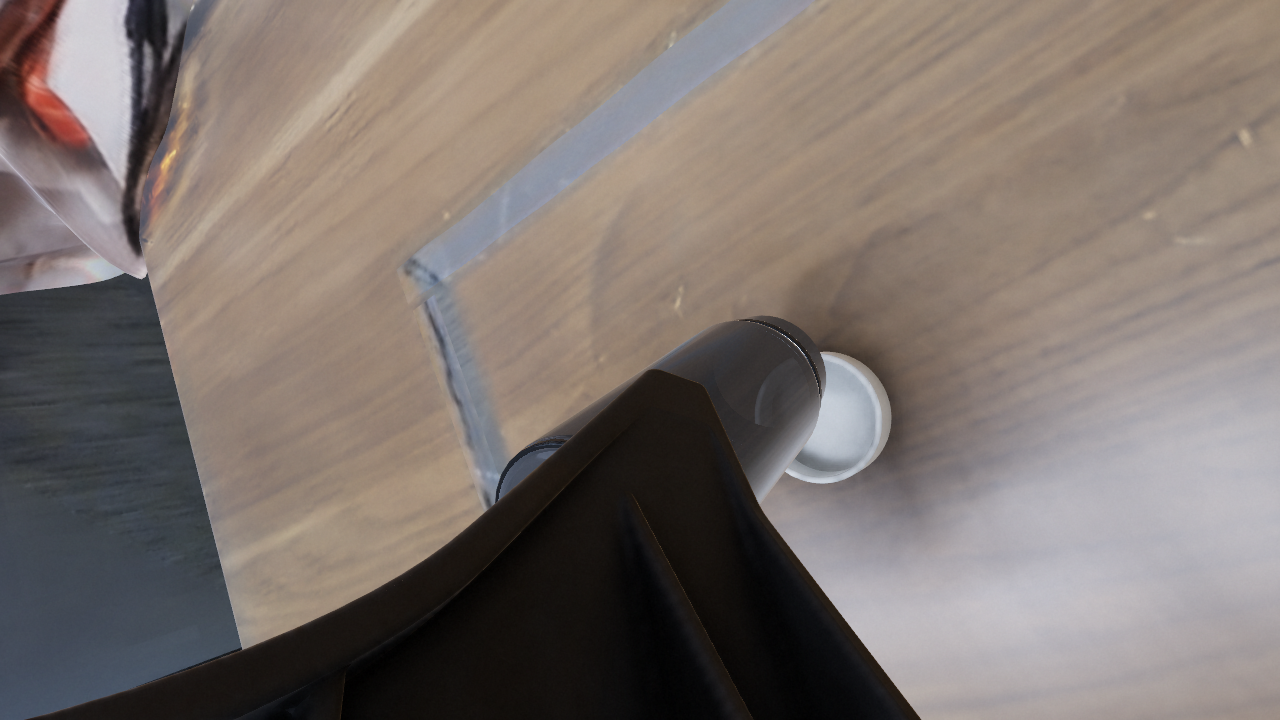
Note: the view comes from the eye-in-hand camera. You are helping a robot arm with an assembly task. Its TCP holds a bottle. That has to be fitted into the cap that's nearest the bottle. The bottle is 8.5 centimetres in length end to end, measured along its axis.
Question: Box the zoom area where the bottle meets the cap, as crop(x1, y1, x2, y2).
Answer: crop(630, 190, 960, 520)
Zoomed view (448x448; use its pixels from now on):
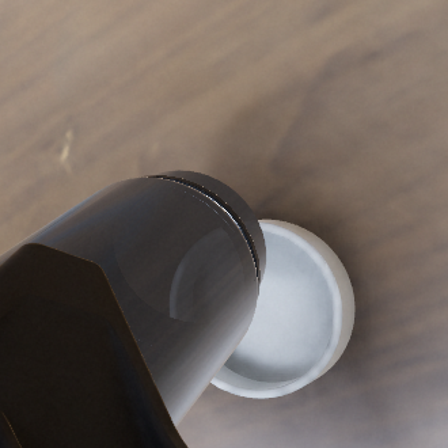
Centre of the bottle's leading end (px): [186, 248]
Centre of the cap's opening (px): [250, 310]
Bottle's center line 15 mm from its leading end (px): [156, 275]
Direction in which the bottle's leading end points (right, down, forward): [0.49, -0.31, 0.81]
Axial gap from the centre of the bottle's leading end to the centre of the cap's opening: 17.1 mm
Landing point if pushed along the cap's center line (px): [219, 243]
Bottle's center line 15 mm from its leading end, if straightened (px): [153, 252]

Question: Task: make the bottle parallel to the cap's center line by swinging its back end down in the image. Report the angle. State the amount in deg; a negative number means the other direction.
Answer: -16

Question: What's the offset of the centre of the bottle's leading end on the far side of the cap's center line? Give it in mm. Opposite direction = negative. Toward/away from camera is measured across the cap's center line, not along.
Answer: 3.0

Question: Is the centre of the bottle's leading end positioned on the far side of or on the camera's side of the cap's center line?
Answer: Far side
